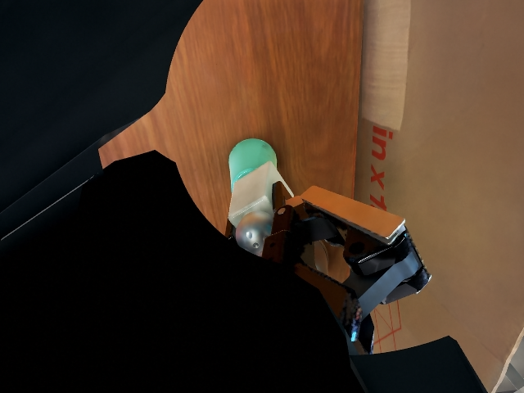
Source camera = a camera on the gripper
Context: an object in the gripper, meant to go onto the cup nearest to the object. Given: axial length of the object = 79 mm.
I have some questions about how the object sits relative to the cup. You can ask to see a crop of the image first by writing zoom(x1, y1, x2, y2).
zoom(170, 120, 330, 280)
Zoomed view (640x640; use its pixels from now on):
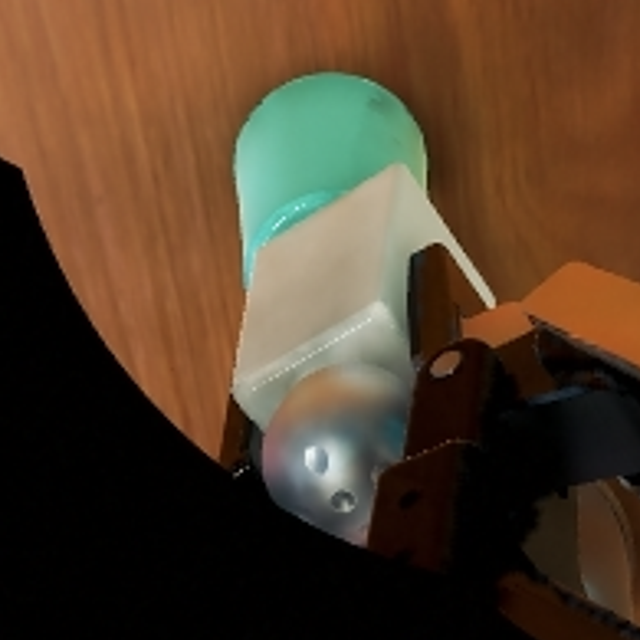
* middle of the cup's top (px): (339, 281)
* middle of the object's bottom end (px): (375, 275)
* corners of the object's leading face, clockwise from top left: (252, 249), (401, 157), (498, 300), (351, 383)
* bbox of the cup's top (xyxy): [247, 194, 432, 362]
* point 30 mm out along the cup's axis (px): (345, 354)
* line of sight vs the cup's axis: 26°
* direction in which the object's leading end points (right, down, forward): [0.06, -0.41, 0.91]
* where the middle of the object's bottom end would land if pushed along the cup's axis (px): (373, 264)
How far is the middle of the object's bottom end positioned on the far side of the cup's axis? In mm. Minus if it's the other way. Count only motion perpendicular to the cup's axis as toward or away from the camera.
-3.0
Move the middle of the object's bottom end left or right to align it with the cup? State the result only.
left
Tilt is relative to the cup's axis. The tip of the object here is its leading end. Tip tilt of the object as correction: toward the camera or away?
As correction, the tip should be tilted 3° toward the camera.
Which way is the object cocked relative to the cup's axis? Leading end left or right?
right
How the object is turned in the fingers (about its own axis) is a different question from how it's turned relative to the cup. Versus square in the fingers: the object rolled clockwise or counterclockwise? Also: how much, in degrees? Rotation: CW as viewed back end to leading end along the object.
1° counterclockwise
